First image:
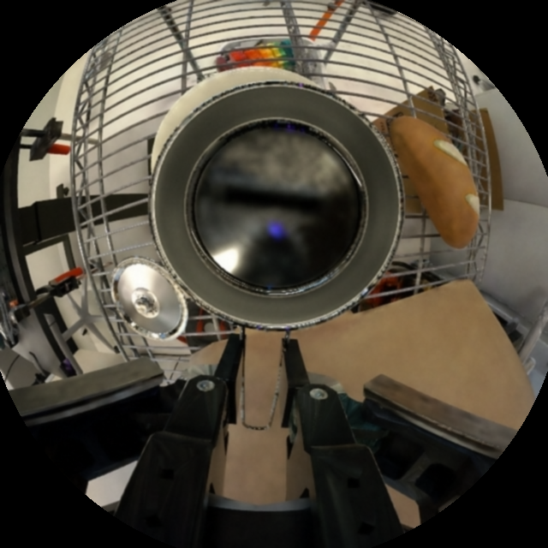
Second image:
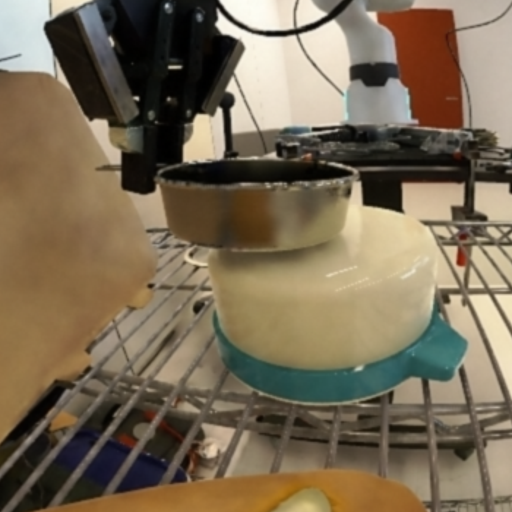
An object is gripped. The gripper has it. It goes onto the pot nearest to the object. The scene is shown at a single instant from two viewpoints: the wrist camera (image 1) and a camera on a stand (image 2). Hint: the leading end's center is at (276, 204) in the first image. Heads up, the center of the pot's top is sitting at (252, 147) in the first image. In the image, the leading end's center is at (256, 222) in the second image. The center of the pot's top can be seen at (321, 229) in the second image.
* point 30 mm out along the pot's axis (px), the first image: (247, 125)
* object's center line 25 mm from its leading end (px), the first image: (278, 196)
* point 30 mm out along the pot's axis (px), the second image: (316, 171)
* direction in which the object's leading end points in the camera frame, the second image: [0.00, 0.92, 0.39]
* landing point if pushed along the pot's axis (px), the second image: (258, 236)
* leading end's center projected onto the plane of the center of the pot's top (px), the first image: (275, 204)
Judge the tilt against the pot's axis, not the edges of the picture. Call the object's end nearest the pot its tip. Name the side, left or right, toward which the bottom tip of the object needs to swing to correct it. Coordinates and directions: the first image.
left
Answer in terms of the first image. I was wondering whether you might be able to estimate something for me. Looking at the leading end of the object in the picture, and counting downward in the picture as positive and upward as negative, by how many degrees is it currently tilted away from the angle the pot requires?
+6°
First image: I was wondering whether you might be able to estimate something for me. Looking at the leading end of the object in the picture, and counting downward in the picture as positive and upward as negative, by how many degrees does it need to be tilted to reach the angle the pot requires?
-6°
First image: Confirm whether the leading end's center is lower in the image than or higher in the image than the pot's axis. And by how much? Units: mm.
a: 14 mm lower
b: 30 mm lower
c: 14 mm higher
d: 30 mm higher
b
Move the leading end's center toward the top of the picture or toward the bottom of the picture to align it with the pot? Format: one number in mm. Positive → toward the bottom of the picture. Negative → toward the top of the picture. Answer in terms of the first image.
-30
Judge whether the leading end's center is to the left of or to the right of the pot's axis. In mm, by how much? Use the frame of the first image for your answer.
right, 12 mm
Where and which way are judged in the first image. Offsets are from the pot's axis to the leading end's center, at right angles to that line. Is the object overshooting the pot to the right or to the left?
right
